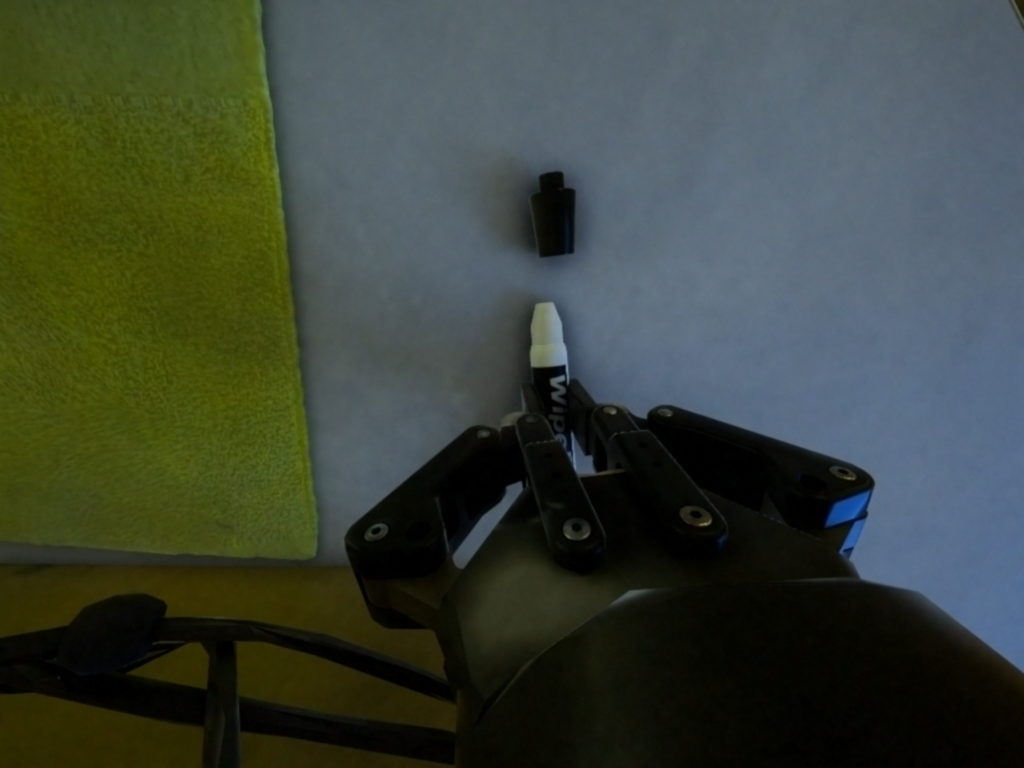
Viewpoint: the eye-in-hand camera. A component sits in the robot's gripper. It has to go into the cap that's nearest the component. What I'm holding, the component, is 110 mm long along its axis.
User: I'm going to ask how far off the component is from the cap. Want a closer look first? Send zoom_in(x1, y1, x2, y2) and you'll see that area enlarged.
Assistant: zoom_in(400, 220, 630, 450)
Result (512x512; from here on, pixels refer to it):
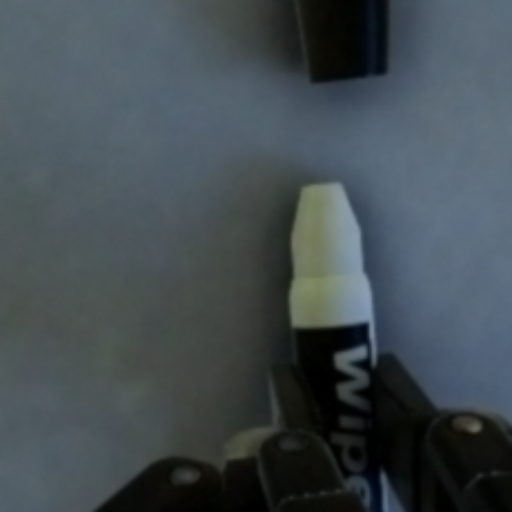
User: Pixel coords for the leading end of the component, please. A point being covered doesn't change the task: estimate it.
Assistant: (321, 185)
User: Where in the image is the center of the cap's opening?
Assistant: (348, 77)
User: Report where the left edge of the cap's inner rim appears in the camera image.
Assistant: (310, 82)
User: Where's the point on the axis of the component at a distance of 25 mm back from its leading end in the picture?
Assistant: (330, 306)
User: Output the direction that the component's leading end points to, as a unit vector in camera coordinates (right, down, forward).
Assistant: [-0.09, -0.99, -0.14]
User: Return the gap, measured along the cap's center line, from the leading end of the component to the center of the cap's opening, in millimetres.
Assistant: 20.3
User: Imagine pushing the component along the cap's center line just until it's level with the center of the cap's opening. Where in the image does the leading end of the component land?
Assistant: (313, 82)
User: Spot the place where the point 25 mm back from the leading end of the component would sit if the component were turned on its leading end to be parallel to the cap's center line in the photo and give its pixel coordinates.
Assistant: (331, 301)
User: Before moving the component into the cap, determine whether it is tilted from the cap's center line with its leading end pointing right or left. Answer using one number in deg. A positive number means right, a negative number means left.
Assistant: 0.3
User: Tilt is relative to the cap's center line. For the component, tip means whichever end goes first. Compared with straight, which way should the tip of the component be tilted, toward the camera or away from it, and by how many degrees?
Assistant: Toward the camera, 12.2°
